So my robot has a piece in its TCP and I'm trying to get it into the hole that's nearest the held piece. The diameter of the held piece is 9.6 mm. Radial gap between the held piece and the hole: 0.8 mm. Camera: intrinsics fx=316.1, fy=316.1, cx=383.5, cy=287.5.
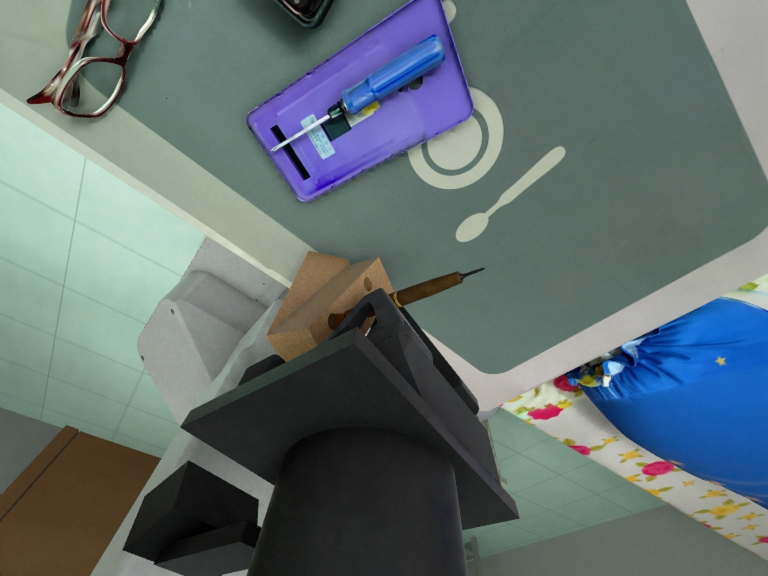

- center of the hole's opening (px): (333, 321)
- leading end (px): (338, 320)
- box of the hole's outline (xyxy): [327, 313, 339, 330]
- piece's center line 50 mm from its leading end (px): (402, 297)
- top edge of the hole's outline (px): (332, 313)
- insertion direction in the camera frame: [-0.84, 0.19, 0.51]
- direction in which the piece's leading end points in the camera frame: [-0.80, 0.31, 0.51]
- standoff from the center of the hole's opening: 3 mm
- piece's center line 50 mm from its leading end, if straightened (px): (406, 308)
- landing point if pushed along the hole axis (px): (335, 321)
